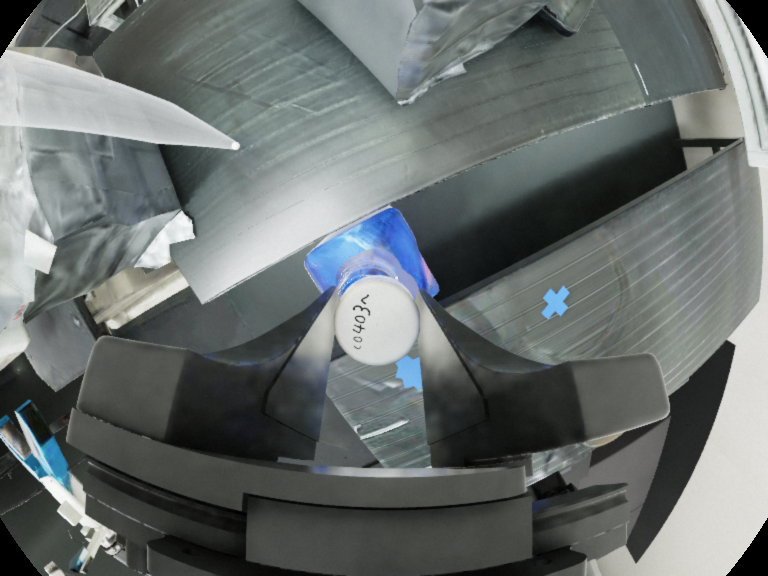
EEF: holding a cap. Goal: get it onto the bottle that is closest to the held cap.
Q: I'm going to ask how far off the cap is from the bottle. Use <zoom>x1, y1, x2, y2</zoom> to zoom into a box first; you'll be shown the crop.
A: <zoom>310, 240, 450, 380</zoom>
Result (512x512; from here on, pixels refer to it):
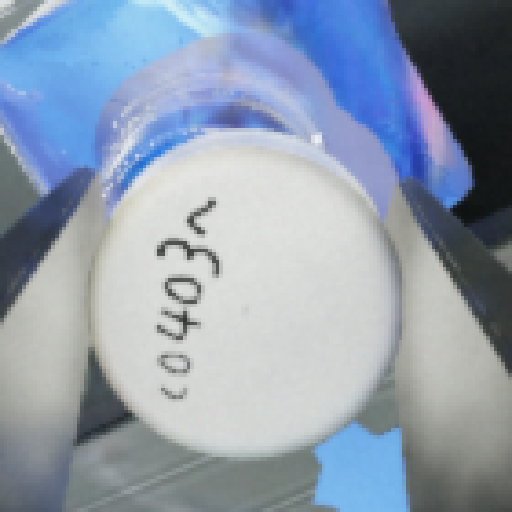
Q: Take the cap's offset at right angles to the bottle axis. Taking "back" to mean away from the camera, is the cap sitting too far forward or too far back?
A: too far back
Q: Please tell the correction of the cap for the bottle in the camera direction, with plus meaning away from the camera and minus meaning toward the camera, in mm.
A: -3 mm
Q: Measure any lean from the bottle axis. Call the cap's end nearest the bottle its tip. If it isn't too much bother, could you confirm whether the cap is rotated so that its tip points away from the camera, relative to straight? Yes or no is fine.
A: Yes
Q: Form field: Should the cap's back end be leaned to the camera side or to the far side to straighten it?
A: The back end should be leaned 13° to the far side.
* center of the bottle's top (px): (204, 234)
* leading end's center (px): (245, 272)
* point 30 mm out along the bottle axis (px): (198, 322)
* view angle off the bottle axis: 21°
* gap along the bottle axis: 6 mm
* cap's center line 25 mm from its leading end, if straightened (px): (247, 351)
